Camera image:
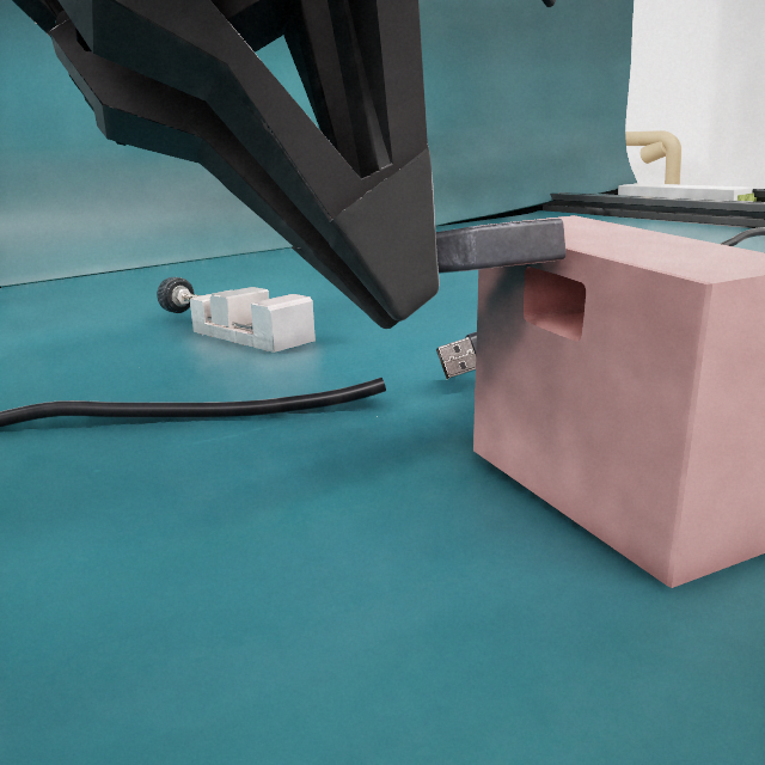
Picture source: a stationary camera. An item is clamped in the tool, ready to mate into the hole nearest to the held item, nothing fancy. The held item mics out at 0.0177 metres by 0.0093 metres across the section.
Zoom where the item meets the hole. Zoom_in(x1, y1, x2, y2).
zoom_in(320, 130, 680, 490)
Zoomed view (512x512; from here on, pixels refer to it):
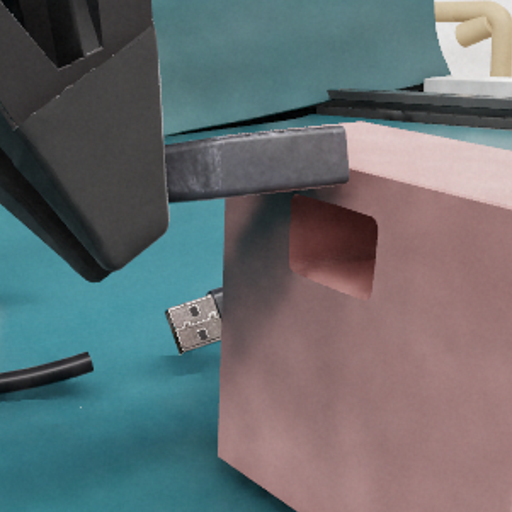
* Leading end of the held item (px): (318, 158)
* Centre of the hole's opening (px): (330, 245)
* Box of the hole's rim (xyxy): [287, 191, 379, 304]
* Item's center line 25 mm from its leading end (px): (179, 172)
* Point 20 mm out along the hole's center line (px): (227, 262)
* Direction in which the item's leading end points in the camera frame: [0.92, -0.15, 0.36]
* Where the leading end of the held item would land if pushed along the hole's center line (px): (325, 157)
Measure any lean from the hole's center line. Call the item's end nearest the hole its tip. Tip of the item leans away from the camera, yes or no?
No
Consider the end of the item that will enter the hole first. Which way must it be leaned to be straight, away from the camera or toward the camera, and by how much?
Away from the camera, 3.3°
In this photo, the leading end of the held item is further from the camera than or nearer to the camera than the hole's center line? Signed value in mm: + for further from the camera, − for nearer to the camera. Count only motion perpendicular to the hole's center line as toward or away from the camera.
-1.3
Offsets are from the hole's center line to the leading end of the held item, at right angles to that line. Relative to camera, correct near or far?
Far
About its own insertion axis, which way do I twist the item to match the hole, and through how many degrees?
Clockwise, through 14.3 degrees.
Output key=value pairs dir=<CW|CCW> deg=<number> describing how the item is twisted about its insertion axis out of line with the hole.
dir=CCW deg=14.3
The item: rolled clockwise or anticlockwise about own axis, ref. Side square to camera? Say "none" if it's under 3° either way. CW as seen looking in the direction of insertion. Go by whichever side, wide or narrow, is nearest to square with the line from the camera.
none
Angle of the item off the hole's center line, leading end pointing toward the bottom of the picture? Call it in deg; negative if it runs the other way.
+0.9
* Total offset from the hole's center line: 14.3 mm
